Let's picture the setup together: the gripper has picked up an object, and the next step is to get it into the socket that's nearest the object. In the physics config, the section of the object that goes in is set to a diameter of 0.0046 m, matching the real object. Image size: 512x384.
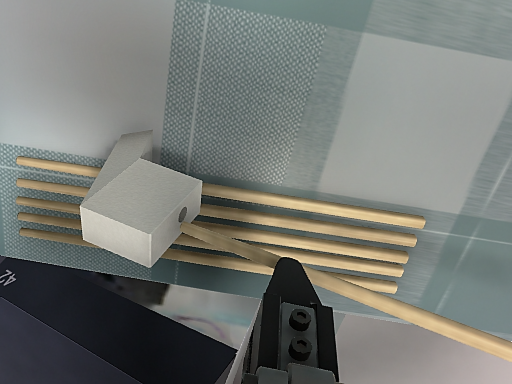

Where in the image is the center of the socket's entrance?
(182, 214)
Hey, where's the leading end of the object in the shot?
(181, 225)
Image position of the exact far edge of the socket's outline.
(185, 215)
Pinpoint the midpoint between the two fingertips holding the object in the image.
(287, 260)
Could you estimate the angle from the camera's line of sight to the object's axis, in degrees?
74 degrees
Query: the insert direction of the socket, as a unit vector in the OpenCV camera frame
[-0.91, -0.33, 0.24]
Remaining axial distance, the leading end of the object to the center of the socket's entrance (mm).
2 mm
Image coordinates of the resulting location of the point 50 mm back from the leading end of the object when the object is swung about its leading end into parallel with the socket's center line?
(308, 276)
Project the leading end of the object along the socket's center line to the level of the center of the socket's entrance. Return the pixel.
(176, 223)
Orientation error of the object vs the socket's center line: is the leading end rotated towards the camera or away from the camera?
Towards
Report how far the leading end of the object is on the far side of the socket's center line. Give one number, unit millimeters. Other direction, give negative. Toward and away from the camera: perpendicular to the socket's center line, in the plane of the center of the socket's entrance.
-3
